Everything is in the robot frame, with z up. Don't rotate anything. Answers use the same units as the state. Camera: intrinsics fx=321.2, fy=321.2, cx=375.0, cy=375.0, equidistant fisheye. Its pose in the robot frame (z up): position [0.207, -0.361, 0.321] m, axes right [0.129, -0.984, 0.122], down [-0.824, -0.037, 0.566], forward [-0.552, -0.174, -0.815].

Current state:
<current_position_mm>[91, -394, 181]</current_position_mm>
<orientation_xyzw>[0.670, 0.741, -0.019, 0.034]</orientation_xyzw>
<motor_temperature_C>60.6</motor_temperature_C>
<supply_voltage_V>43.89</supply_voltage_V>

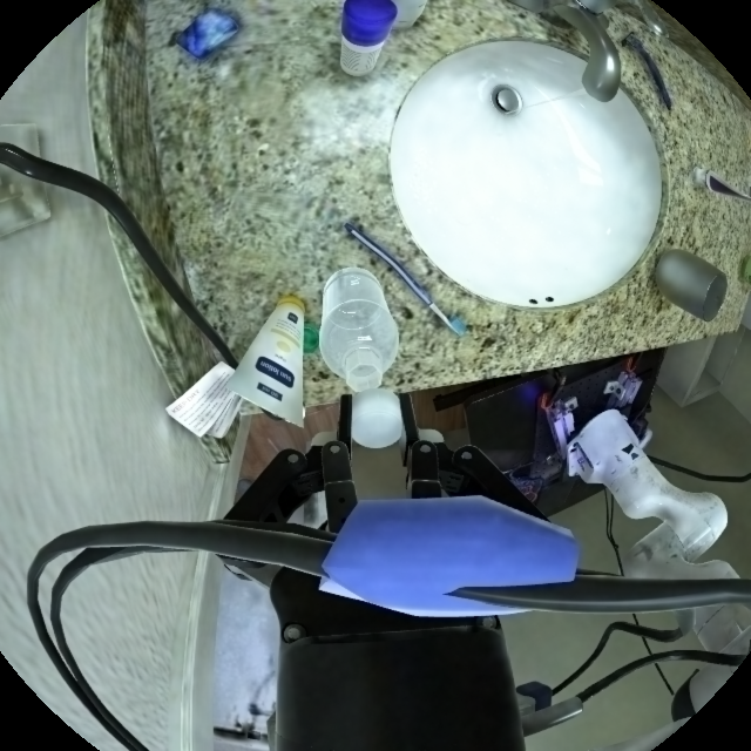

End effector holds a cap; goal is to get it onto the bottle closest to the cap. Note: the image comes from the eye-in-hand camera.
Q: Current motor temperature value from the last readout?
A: 60.6 C

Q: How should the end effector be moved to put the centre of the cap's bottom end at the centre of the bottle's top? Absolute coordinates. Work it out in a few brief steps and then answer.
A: Now at [91, -394, 181]
Move by [2, 4, -26]
x: 91 + 2 = 93
y: -394 + 4 = -390
z: 181 - 26 = 155
=> [93, -390, 155]
